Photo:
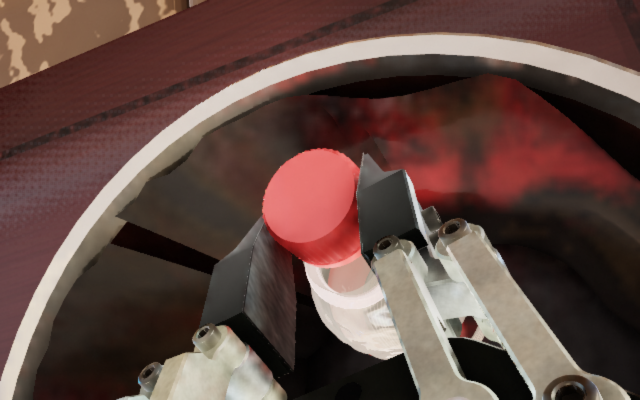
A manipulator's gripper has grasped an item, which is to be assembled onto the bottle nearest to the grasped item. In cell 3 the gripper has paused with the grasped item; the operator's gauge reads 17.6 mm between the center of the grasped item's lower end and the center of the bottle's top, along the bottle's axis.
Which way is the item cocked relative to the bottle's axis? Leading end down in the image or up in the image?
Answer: down

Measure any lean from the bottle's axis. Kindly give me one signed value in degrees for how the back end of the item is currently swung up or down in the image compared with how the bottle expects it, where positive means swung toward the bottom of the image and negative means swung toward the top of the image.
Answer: -8°

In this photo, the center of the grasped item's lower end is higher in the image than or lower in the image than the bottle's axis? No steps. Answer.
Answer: higher

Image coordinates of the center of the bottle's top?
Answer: [351, 257]

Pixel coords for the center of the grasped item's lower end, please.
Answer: [333, 218]

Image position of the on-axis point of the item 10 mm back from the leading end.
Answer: [319, 205]

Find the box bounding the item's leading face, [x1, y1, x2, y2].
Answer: [287, 171, 382, 268]

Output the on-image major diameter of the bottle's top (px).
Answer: 102

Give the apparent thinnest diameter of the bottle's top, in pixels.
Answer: 96

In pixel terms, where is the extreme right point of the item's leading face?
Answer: [382, 212]

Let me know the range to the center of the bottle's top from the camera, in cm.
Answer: 18.3 cm

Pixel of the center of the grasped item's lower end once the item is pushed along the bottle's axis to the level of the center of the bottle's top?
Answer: [350, 231]
